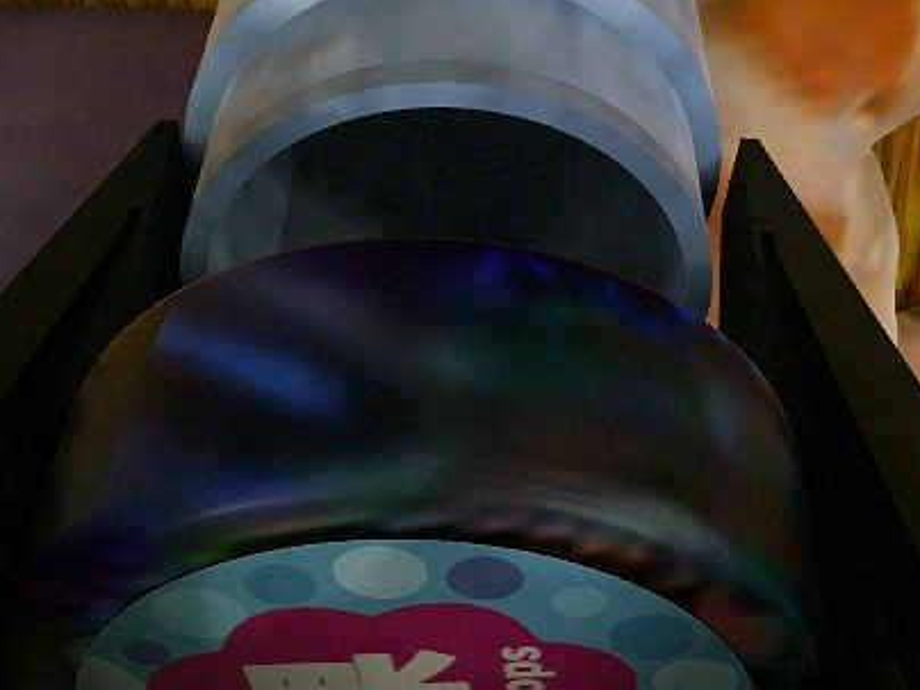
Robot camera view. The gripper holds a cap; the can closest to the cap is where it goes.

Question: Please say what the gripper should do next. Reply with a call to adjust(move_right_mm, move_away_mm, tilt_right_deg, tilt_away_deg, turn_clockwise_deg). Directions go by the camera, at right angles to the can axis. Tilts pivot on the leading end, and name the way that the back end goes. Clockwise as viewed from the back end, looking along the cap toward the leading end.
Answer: adjust(0.1, -3.7, 1, 0, 0)
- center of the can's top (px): (449, 297)
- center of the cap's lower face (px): (437, 495)
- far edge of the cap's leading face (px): (427, 676)
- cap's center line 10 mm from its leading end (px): (427, 624)
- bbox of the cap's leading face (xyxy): [67, 230, 795, 676]
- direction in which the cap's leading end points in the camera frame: [0.00, -0.68, 0.73]
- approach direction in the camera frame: [-0.02, -0.69, 0.73]
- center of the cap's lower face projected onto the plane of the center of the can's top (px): (445, 331)
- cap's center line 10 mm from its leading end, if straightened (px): (430, 624)
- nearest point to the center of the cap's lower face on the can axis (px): (440, 462)
